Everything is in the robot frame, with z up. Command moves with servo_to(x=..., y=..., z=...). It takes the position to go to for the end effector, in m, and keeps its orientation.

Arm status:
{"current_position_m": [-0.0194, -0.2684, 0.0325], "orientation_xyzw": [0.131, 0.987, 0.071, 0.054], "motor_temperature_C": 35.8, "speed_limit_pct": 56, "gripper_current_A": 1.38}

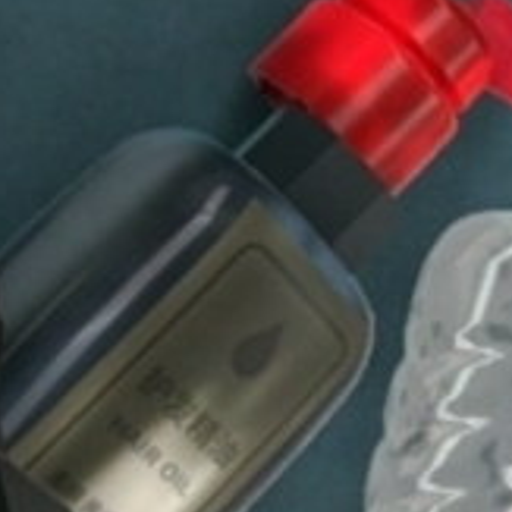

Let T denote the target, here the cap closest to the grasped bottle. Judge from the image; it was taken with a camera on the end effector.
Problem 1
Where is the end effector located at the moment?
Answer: [-0.0194, -0.2684, 0.0325]
